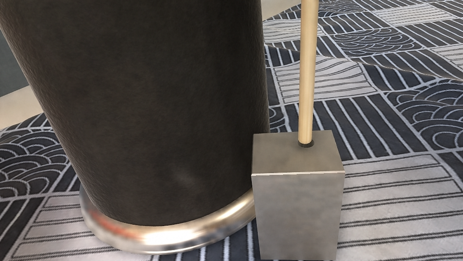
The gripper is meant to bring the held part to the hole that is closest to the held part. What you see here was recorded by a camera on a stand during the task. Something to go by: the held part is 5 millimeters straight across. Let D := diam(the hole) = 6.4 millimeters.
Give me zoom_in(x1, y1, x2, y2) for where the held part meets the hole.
zoom_in(260, 70, 370, 180)
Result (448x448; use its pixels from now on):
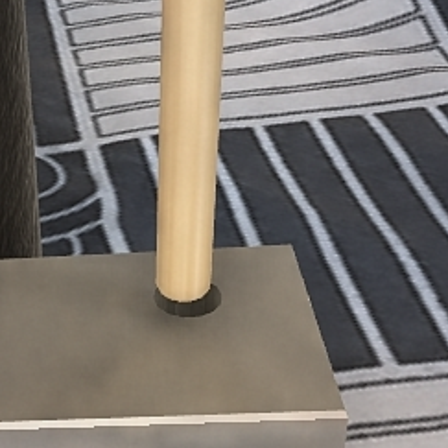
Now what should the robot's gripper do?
Move the held part 2.0 mm away from the viewer. Then push it straight in.
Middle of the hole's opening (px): (187, 296)
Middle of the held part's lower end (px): (183, 288)
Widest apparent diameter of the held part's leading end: 54 px
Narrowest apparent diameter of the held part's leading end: 32 px
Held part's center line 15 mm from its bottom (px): (188, 150)
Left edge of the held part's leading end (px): (155, 287)
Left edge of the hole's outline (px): (153, 296)
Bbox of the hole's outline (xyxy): [153, 277, 222, 317]
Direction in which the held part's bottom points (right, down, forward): [0.11, 0.81, 0.58]
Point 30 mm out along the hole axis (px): (192, 2)
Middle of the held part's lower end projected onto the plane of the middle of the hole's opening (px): (182, 309)
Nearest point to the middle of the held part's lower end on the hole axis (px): (187, 275)
